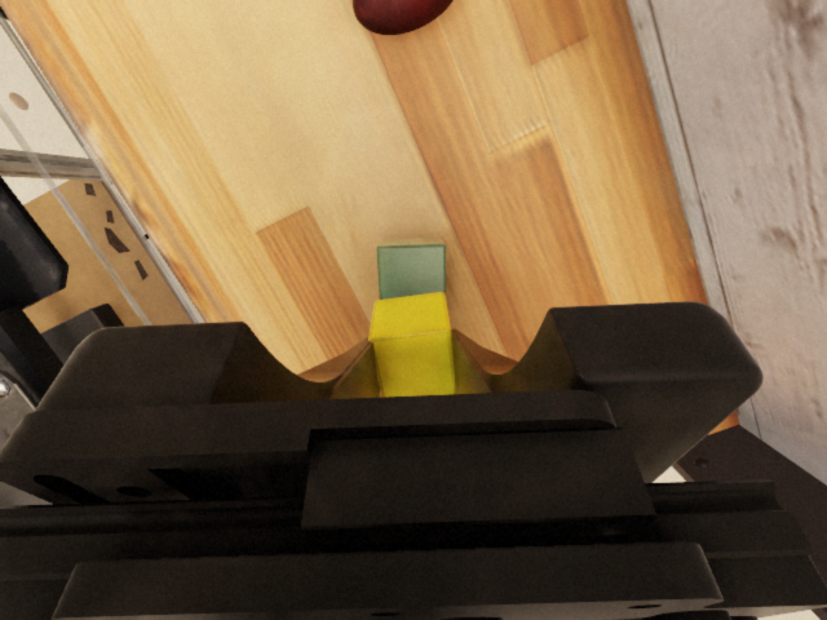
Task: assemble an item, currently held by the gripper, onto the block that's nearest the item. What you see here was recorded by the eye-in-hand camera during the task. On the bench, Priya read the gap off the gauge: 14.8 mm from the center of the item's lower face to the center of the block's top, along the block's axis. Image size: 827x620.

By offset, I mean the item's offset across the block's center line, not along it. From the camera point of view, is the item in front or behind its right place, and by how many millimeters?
Behind, 1.6 mm

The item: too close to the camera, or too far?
Too far

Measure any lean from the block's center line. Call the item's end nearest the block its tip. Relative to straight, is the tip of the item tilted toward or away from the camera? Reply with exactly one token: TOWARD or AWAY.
TOWARD

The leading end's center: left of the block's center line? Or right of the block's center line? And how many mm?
0.2 mm right

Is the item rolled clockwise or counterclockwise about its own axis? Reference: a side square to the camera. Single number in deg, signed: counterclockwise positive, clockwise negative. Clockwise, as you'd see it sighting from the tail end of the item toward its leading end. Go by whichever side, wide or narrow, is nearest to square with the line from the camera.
+7.3

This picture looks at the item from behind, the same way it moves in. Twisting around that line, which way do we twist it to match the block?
Clockwise.

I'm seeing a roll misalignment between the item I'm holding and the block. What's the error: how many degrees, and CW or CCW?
6.5° CCW
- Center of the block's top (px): (413, 312)
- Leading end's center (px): (414, 326)
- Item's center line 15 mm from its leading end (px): (414, 346)
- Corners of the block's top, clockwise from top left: (376, 246), (446, 244), (447, 373), (383, 375)
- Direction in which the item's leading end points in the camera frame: [-0.01, -0.49, 0.87]
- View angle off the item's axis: 31.6°
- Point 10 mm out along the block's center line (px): (413, 319)
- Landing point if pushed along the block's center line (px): (413, 316)
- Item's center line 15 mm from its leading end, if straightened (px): (414, 338)
